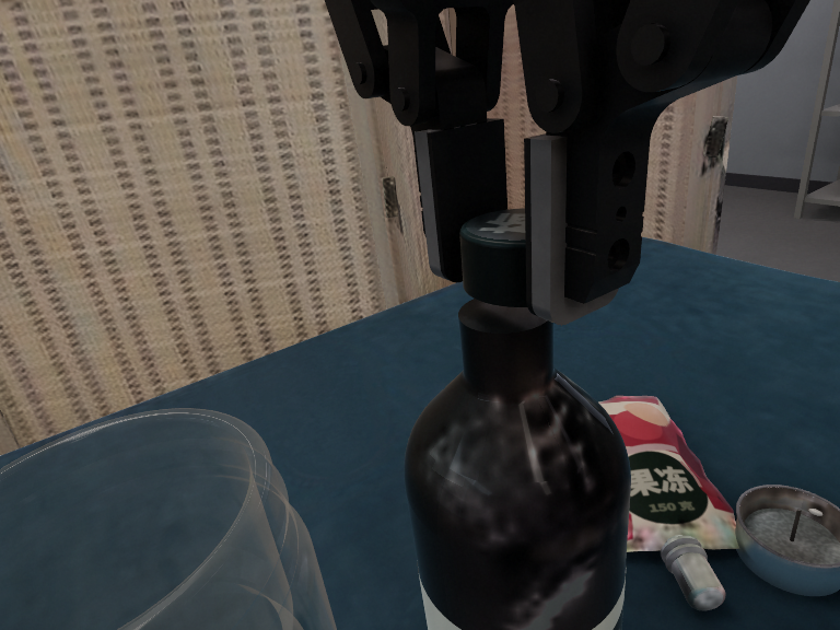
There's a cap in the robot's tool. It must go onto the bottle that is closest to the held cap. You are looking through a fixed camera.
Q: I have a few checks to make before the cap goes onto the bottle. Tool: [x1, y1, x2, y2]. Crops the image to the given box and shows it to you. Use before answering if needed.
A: [440, 180, 690, 430]
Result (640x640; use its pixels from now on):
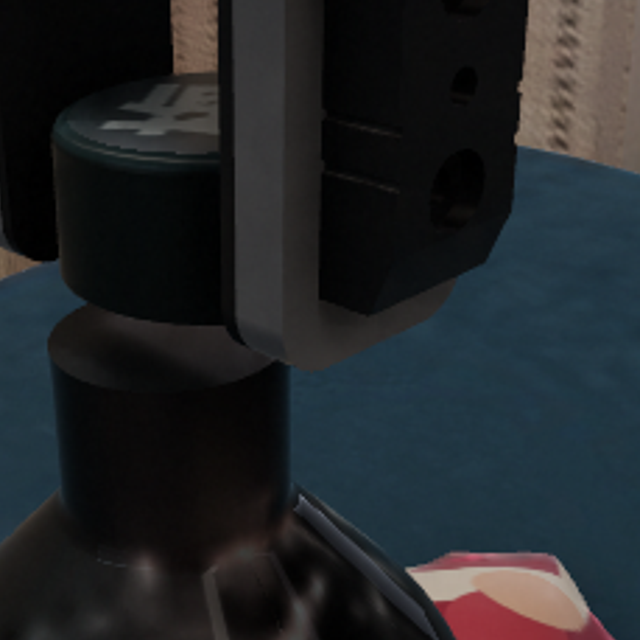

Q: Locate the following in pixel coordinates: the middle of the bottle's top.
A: [166, 335]

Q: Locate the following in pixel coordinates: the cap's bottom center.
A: [216, 262]

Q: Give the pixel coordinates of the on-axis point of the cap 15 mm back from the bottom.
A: [213, 108]

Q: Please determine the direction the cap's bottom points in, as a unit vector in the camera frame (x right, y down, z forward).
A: [0.09, 0.90, 0.42]

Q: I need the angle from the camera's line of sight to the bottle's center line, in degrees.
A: 64.2°

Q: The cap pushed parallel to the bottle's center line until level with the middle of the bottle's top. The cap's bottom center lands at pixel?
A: [219, 343]

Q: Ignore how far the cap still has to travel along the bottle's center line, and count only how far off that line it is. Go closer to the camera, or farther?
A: Farther.

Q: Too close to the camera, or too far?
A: Too close.

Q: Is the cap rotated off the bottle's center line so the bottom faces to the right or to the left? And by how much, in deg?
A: left, 1.1°

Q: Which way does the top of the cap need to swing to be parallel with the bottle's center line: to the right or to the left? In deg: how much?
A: left, 1.1°

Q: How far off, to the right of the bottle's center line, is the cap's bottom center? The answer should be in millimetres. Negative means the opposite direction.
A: 5.1
